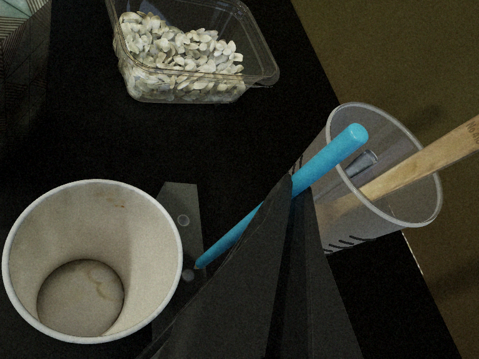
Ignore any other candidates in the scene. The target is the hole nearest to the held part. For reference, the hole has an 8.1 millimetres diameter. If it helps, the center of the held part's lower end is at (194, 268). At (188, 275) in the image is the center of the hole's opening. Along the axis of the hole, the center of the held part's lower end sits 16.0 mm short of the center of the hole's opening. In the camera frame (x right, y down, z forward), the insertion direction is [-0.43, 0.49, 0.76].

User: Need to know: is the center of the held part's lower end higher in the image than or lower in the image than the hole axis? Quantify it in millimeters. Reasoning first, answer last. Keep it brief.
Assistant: Leading end at (194, 268), hole at (188, 275)
Gap along the axis ≈ 16.0 mm
Pushed straight in, it lands at (187, 275)
Its miss has a component of 0.2 px down in the image
Scale that way ≈ 1.36 px/mm
Offset = 0.2 / 1.36 = 0.1 mm
Final answer: lower, 0.1 mm
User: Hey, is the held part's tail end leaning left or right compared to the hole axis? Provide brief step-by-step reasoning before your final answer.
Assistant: Leading end at (194, 268)
50 mm back along its center line: (218, 248)
If it were straight, that would be at (222, 242)
The difference has a component of 3.9 px left
At about 1.61 px/mm, that's 3.9 / 1.61 = 2.4 mm
Its tail end leans asin(2.4 / 50) = 3° that way, so its leading end points right
Final answer: left
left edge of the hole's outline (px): (182, 274)
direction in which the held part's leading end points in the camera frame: [-0.38, 0.43, 0.82]
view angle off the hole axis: 24°
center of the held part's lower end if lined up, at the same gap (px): (195, 268)
